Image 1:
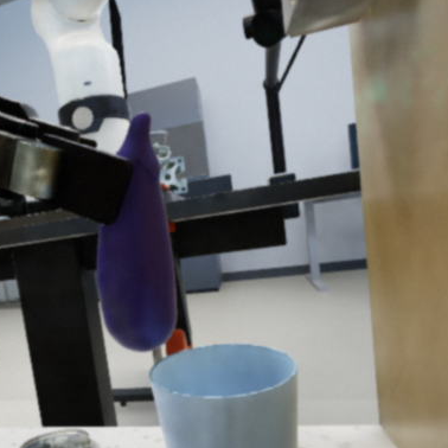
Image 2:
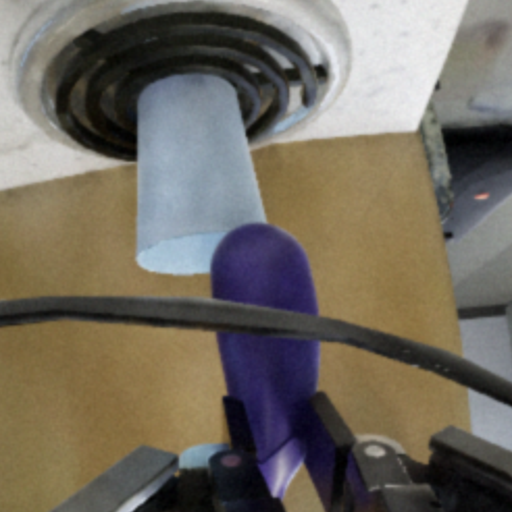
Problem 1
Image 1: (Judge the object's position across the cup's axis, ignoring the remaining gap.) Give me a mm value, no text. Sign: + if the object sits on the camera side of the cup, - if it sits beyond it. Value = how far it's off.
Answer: -23
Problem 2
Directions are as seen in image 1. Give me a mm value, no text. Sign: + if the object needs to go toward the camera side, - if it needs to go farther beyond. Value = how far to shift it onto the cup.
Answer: 23
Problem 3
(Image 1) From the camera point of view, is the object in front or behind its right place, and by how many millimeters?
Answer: Behind, 23 mm
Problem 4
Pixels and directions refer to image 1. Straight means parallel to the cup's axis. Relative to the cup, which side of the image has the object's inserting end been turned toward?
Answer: Left
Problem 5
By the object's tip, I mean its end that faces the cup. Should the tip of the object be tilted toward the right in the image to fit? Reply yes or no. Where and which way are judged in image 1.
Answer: yes
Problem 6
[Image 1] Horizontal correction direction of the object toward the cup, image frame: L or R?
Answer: R
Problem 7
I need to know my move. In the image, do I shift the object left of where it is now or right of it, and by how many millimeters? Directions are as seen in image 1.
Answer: Right of it, 26 mm
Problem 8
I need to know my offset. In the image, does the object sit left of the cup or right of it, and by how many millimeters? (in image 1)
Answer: Left of it, 26 mm
